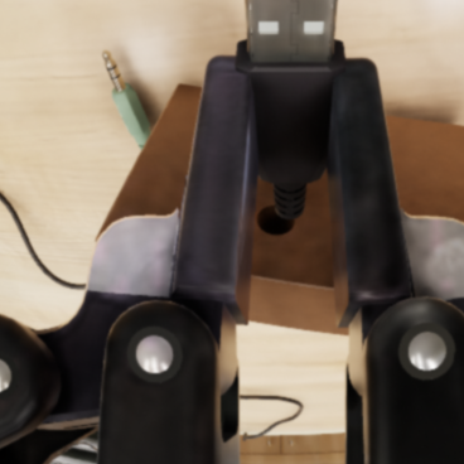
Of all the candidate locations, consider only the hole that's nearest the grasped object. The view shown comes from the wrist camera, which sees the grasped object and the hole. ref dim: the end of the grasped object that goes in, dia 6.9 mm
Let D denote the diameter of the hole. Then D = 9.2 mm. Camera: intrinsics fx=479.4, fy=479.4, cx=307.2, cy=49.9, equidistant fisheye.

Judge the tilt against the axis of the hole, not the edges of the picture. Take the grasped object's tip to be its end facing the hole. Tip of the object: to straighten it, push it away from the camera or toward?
Toward

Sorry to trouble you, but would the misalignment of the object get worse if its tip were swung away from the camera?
Yes

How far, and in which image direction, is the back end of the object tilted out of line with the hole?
3° to the left

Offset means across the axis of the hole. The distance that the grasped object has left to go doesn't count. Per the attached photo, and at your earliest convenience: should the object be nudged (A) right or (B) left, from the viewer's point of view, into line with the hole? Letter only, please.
B

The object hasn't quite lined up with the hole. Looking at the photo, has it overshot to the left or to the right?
It has overshot to the right.

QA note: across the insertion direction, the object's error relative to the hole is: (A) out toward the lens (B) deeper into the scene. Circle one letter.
A

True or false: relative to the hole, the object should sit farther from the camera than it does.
True

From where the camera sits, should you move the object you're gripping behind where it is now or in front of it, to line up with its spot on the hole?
Behind
